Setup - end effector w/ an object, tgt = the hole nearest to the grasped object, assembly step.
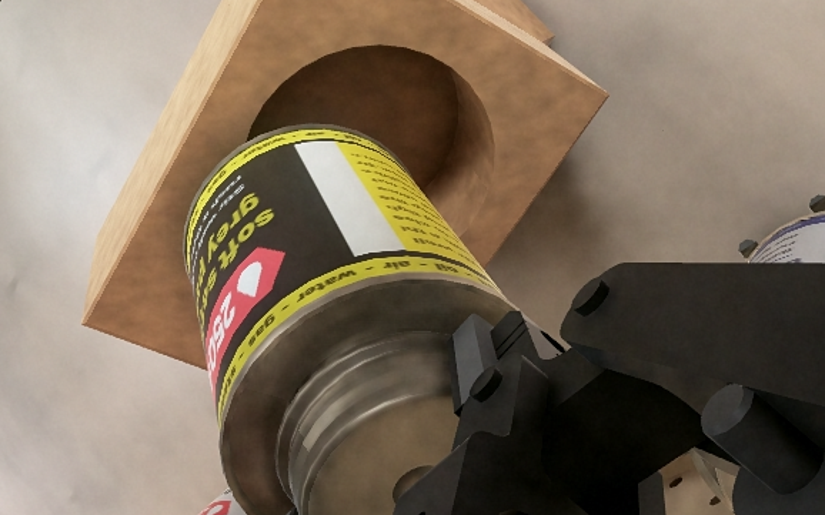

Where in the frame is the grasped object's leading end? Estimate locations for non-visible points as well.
(306, 237)

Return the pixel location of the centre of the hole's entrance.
(370, 171)

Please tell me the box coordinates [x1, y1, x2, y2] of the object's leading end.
[182, 122, 421, 340]

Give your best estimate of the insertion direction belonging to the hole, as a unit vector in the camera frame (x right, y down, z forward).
[-0.16, -0.46, 0.87]

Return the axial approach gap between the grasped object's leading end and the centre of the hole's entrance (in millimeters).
6.0 mm

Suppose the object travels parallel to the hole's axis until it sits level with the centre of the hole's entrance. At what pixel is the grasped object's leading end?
(303, 227)

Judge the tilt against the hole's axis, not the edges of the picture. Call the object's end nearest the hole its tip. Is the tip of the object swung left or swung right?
It's swung left.

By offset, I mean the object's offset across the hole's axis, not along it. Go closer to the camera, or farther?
Closer.

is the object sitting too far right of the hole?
no
